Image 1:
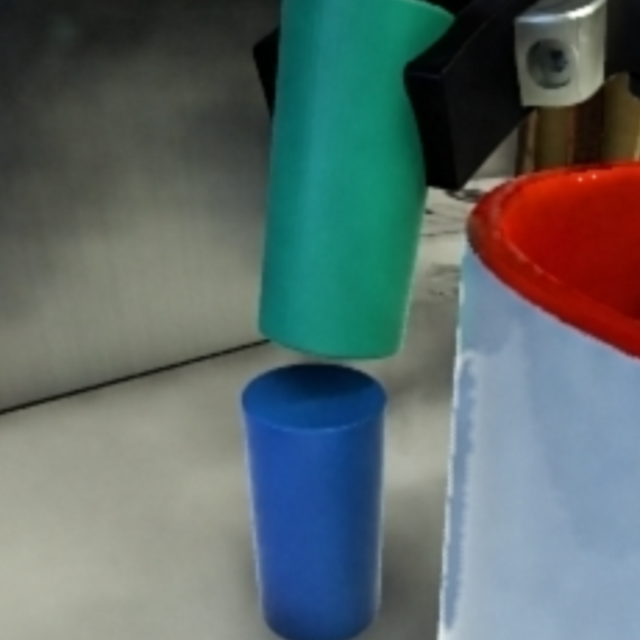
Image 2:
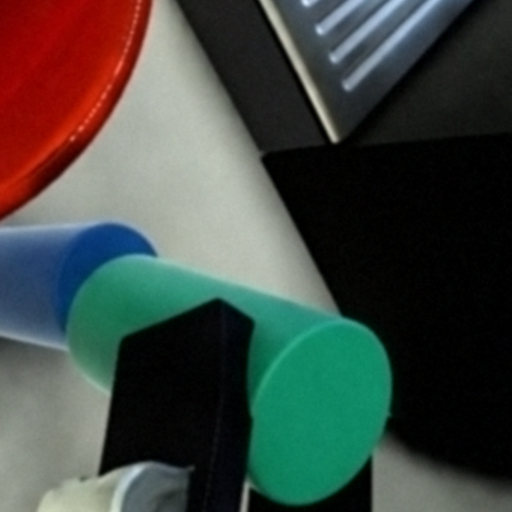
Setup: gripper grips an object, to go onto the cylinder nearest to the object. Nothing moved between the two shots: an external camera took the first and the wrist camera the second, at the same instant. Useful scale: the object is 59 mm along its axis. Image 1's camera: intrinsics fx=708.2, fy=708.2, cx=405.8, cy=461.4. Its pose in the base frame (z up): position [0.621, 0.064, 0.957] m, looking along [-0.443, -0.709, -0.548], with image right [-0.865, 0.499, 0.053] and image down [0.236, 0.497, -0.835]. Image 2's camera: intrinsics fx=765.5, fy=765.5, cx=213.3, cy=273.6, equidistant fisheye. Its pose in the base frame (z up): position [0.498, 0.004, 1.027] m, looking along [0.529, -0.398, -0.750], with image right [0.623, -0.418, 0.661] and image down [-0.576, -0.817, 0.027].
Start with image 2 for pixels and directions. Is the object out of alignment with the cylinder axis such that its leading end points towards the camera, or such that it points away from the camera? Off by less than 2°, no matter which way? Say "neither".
Away

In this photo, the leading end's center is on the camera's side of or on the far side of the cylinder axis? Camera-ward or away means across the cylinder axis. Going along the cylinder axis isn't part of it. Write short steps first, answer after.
Image 2: leading end at [129, 323], cylinder at [113, 290]
Image 1: leading end at [330, 337], cylinder at [314, 392]
Let g be the gap along the axis, d the offset away from image 2's camera, and s the offset downward in image 2
s ≈ 6.6 mm
In image 2 it looks 4.0 mm out along the axis: 0.56 g + 0.83 d - 0.03 s = 4.0
In image 1 it looks 11.2 mm out along the axis: 0.88 g + 0.15 d + 0.44 s = 11.2
Solving: g = 9.7 mm, d = -1.5 mm
So: Camera's side

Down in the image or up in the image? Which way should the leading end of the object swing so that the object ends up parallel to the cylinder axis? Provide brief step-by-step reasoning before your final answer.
Leading end at [129, 323]
50 mm back along its center line: [287, 399]
If it were straight, that would be at [313, 347]
The difference has a component of 53.6 px down in the image
At about 6.38 px/mm, that's 53.6 / 6.38 = 8.4 mm
Its back end leans asin(8.4 / 50) = 10° that way, so its leading end points up in the image
So: Down
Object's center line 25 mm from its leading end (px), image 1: [346, 210]
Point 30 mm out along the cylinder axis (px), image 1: [312, 245]
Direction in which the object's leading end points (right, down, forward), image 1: [-0.16, 0.90, 0.41]
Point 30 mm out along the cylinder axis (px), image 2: [203, 297]
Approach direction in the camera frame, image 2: [-0.66, -0.03, 0.75]
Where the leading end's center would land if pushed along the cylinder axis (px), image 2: [104, 320]
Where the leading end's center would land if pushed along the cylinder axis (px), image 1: [331, 379]
